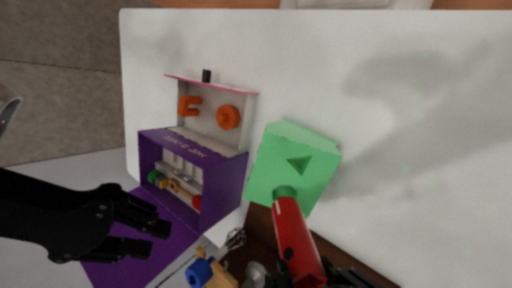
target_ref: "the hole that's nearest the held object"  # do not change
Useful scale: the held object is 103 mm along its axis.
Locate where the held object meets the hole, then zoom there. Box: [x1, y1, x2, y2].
[190, 128, 350, 288]
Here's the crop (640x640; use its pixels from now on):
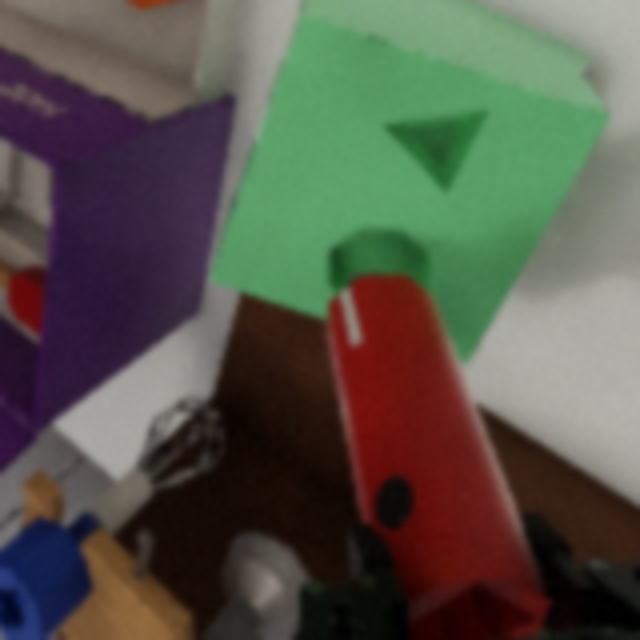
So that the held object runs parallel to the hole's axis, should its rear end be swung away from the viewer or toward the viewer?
toward
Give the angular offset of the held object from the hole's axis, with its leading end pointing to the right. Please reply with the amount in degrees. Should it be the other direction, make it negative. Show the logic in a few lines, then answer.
Leading end at (369, 281)
50 mm back along its center line: (406, 409)
If it were straight, that would be at (373, 400)
The difference has a component of 33.1 px to the right
At about 3.65 px/mm, that's 33.1 / 3.65 = 9.1 mm
Its rear end leans asin(9.1 / 50) = 10° that way, so its leading end points to the left
=> -10
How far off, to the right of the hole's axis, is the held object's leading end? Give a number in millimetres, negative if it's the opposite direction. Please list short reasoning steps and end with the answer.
Leading end at (369, 281), hole at (379, 271)
Gap along the axis ≈ 11.6 mm
Pushed straight in, it lands at (369, 259)
Its miss has a component of 9.6 px to the left
Scale that way ≈ 2.83 px/mm
Offset = 9.6 / 2.83 = 3.4 mm
=> -3.4
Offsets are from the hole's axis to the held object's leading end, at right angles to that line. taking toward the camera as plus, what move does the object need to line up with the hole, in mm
-5.0 mm
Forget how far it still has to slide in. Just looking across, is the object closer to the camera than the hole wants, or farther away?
closer
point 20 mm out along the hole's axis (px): (381, 310)
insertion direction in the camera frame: [0.12, -0.39, 0.91]
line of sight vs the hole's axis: 39°
